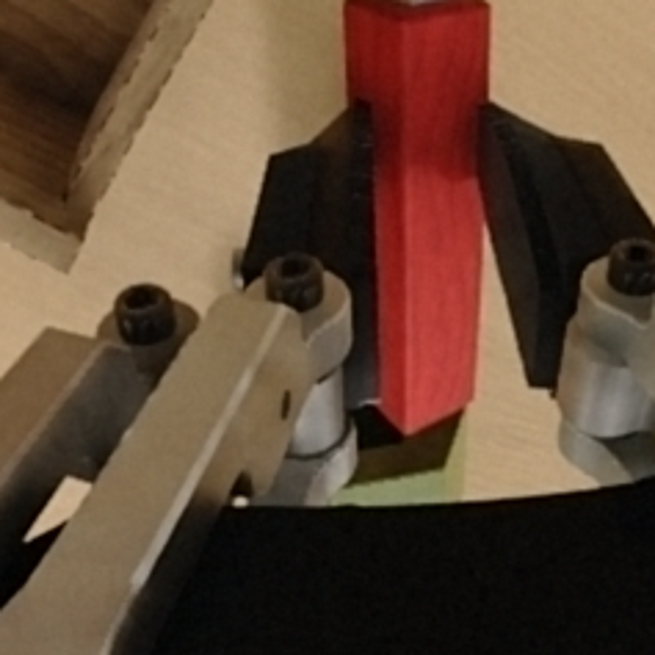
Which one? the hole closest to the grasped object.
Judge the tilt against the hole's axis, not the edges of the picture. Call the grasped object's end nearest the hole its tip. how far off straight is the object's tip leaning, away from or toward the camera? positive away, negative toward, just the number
+6°

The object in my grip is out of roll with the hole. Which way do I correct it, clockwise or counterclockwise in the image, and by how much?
Clockwise, by 19°.

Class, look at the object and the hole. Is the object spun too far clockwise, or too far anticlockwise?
anticlockwise

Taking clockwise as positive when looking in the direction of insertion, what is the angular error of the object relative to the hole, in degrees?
-19°

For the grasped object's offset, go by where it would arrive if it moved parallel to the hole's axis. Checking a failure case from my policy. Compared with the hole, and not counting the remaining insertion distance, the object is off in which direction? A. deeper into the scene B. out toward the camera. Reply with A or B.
B

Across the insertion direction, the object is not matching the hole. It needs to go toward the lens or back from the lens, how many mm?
Back from the lens, 7.7 mm.

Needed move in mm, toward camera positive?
-7.7 mm

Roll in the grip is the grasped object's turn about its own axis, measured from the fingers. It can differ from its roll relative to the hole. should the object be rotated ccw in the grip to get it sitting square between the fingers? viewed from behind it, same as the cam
no

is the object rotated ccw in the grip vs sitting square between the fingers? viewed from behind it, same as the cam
yes

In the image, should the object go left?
Yes

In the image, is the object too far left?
No

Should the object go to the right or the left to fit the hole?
It should go to the left.
